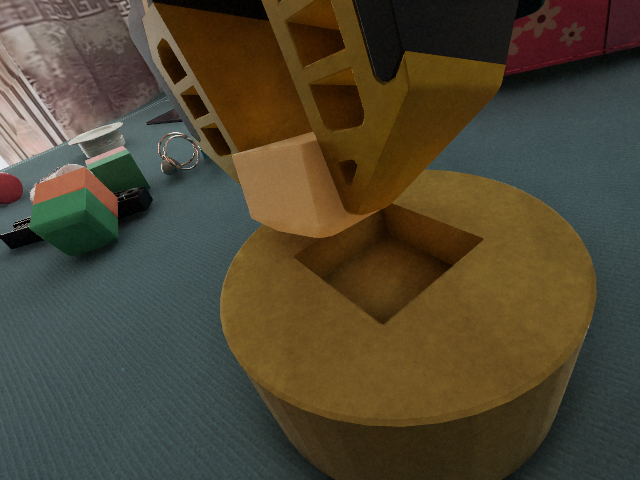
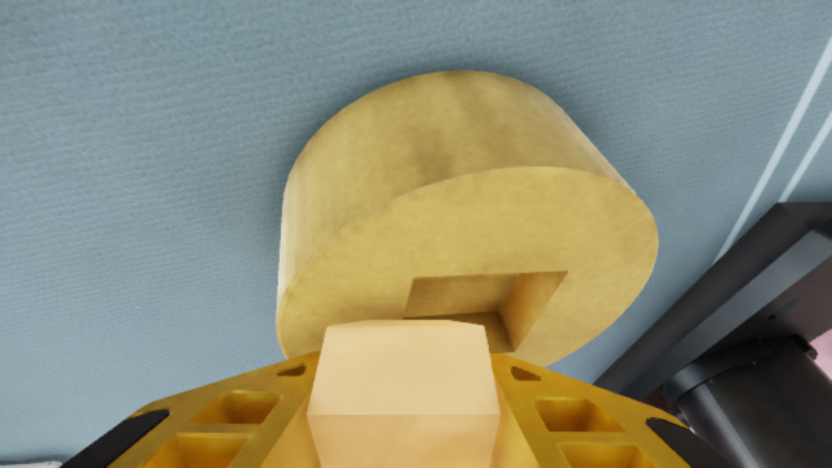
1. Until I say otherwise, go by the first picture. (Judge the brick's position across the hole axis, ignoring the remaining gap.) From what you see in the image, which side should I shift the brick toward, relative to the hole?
The right
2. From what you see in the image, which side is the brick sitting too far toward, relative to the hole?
The left
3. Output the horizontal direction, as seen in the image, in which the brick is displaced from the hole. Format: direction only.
left
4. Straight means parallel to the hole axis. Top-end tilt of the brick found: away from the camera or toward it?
The top end is tilted 15.2° away from the camera.
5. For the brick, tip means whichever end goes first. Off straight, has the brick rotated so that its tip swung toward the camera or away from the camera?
Toward the camera
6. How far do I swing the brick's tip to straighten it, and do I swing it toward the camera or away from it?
15.2°, away from the camera
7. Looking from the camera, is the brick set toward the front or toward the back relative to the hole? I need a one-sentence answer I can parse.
It is set toward the back.
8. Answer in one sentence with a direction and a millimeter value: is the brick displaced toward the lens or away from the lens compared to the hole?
It is displaced 12.0 mm away from the lens.
